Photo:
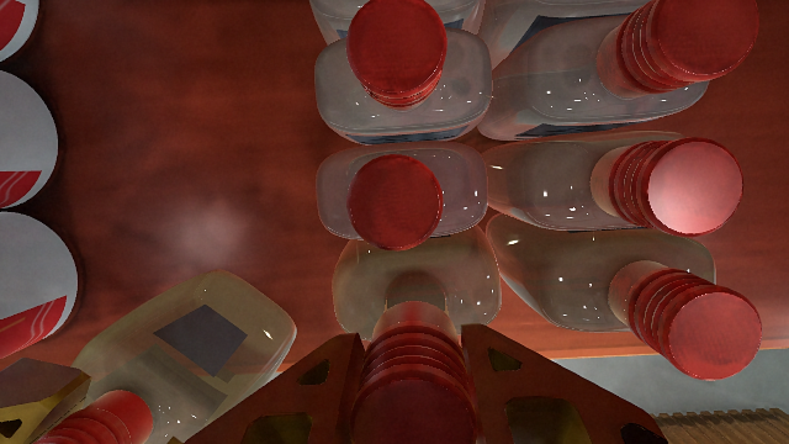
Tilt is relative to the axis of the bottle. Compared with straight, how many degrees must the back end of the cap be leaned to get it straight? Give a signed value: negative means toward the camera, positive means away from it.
-5°

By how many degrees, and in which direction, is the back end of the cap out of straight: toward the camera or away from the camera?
5°, away from the camera
